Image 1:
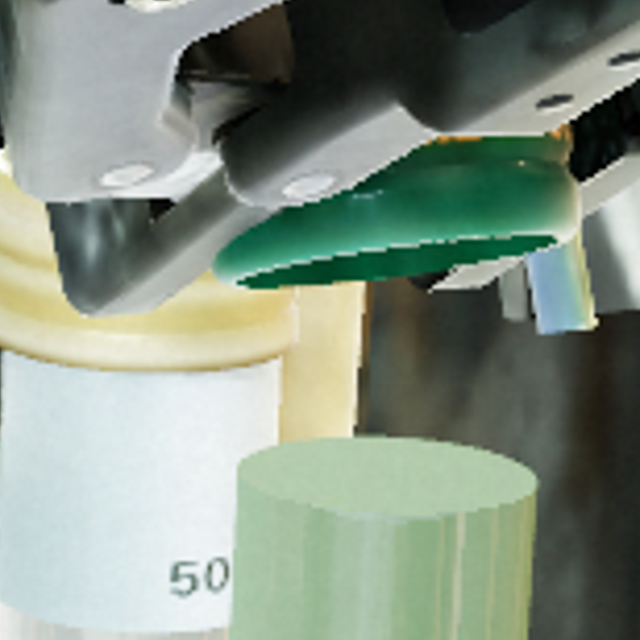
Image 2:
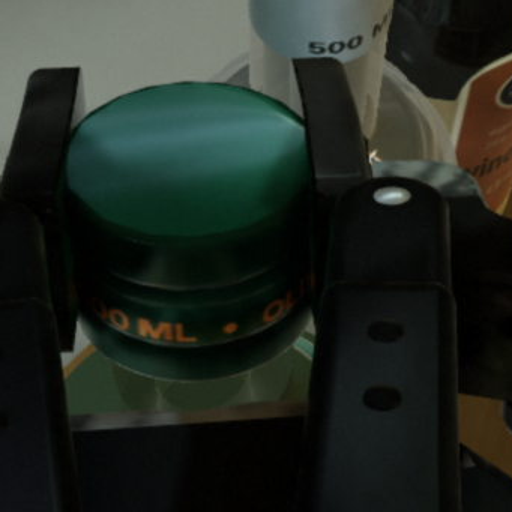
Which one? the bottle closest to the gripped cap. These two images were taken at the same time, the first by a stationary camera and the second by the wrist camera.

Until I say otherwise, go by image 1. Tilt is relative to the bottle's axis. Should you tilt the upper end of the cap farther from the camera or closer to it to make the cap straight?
closer
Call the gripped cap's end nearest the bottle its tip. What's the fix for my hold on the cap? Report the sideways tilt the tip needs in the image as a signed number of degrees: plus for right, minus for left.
-10.2°
